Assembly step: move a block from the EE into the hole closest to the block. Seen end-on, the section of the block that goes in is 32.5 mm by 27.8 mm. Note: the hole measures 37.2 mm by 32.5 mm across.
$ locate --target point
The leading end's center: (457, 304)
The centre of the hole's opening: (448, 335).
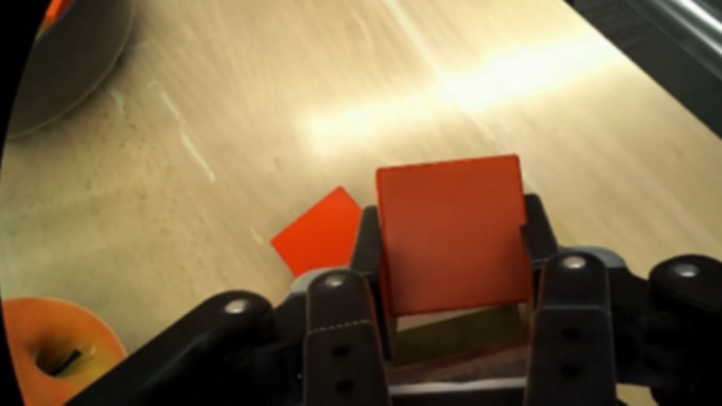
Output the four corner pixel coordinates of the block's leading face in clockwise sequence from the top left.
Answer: (386, 306), (513, 292), (538, 301), (390, 318)

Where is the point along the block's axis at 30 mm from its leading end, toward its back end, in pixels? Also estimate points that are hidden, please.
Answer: (442, 177)

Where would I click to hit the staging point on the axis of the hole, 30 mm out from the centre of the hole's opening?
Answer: (417, 221)

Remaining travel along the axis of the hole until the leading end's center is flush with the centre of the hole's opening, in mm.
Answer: 10.3 mm

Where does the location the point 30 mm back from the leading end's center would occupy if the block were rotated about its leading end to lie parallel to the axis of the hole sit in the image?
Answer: (423, 181)

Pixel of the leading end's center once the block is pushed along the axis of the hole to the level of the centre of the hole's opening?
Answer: (468, 346)

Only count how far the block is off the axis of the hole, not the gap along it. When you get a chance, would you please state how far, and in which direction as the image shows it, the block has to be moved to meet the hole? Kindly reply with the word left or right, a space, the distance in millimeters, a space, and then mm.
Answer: left 4.0 mm

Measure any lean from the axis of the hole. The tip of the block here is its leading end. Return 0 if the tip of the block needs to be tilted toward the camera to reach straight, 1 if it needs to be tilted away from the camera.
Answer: 1

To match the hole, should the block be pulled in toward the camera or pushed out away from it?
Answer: Pushed out

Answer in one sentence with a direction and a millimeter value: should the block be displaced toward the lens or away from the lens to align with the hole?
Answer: It should be displaced 13.9 mm away from the lens.

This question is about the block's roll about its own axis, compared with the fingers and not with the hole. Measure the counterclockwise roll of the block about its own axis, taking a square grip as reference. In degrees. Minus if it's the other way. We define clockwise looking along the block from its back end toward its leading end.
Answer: 8.0

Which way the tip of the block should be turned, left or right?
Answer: It should be turned to the right.

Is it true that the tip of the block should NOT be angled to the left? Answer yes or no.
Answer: yes

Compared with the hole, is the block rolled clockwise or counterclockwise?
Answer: Counterclockwise
